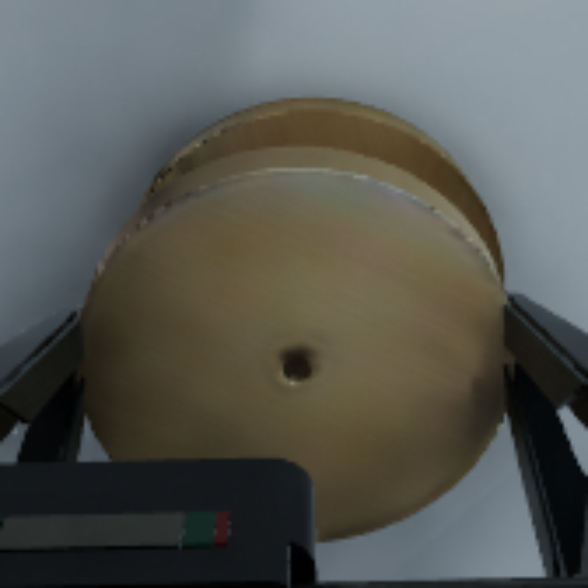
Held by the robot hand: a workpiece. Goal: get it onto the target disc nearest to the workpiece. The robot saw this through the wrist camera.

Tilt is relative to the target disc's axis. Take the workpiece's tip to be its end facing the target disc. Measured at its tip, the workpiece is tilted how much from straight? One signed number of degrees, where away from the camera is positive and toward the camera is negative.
-6°
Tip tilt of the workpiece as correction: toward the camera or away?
As correction, the tip should be tilted 6° away from the camera.
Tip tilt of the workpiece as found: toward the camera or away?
As found, the tip is tilted 6° toward the camera.
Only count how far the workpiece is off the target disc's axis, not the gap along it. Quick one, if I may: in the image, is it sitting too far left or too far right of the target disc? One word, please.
left
